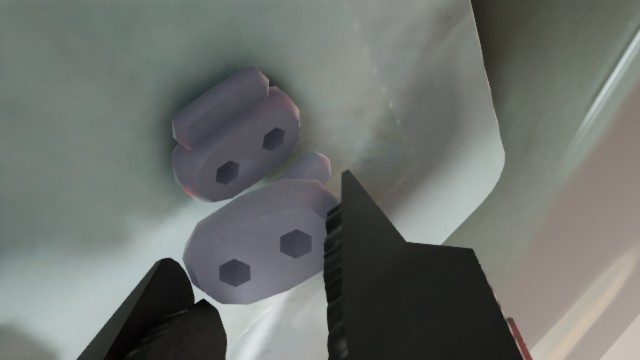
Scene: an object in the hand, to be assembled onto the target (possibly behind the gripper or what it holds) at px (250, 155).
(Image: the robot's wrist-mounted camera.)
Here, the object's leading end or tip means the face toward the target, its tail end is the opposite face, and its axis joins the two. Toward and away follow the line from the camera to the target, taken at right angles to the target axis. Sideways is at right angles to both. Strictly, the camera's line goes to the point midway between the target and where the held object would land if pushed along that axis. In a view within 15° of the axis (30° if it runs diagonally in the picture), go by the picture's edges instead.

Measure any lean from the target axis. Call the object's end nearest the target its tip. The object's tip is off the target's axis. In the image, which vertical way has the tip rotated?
Up
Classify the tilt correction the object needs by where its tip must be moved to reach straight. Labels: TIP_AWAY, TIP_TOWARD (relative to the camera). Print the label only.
TIP_TOWARD
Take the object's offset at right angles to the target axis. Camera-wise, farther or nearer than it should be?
Nearer
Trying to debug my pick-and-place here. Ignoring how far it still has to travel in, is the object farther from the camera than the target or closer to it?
Closer
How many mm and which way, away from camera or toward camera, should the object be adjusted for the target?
3 mm away from the camera.
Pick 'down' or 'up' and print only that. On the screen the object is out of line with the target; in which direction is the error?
down
